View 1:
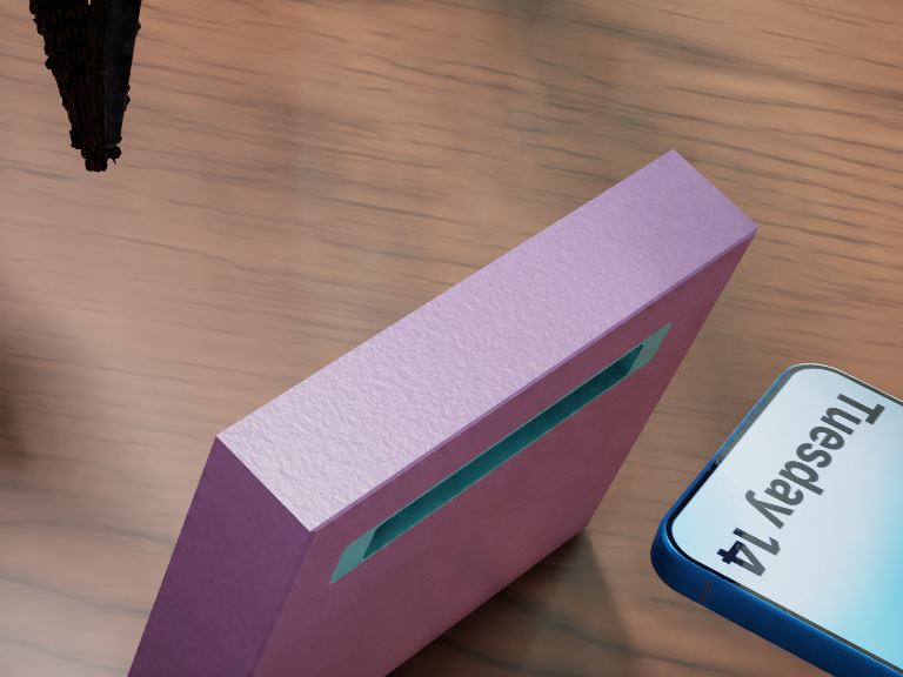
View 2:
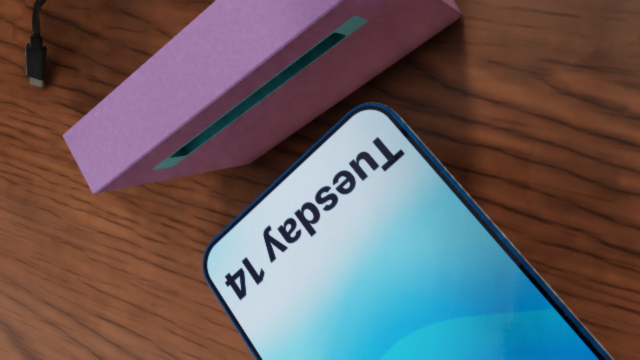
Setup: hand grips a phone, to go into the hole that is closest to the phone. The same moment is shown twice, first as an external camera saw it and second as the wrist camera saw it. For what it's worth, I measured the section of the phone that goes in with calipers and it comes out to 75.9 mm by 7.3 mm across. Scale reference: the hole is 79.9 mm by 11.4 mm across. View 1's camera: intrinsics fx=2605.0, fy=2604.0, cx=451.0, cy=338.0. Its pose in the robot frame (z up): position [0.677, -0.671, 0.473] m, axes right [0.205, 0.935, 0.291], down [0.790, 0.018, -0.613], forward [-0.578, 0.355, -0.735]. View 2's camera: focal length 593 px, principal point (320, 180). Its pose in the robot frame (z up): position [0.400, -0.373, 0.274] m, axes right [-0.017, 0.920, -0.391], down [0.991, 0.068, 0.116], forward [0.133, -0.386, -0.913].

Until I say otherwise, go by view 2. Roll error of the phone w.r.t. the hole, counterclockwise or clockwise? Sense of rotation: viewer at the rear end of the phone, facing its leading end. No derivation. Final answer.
clockwise
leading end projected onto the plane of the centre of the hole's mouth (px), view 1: (592, 331)
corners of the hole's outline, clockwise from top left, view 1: (376, 527), (645, 341), (627, 374), (361, 560)
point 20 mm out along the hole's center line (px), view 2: (280, 148)
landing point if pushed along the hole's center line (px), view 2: (228, 81)
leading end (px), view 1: (720, 452)
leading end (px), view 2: (282, 178)
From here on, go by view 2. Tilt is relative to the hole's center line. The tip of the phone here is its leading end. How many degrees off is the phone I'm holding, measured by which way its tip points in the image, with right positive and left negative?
-7°
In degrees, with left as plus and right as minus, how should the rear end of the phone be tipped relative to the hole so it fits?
+7°
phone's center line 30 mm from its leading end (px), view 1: (864, 527)
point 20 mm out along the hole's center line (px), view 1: (580, 516)
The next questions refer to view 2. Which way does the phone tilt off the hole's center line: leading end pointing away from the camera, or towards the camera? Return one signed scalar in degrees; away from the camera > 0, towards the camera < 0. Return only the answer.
+15
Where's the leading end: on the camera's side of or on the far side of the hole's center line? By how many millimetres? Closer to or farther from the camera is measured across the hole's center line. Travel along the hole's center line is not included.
camera's side, 31.5 mm
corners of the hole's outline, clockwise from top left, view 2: (168, 158), (334, 32), (347, 35), (186, 155)
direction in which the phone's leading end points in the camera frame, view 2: [-0.57, -0.74, 0.34]
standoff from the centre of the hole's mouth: 34.0 mm
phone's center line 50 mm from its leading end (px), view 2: (385, 316)
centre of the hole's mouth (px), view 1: (509, 446)
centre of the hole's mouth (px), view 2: (252, 100)
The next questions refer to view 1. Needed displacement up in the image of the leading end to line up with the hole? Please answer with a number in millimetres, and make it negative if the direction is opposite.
-27.3
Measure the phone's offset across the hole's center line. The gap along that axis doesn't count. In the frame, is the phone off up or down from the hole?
up
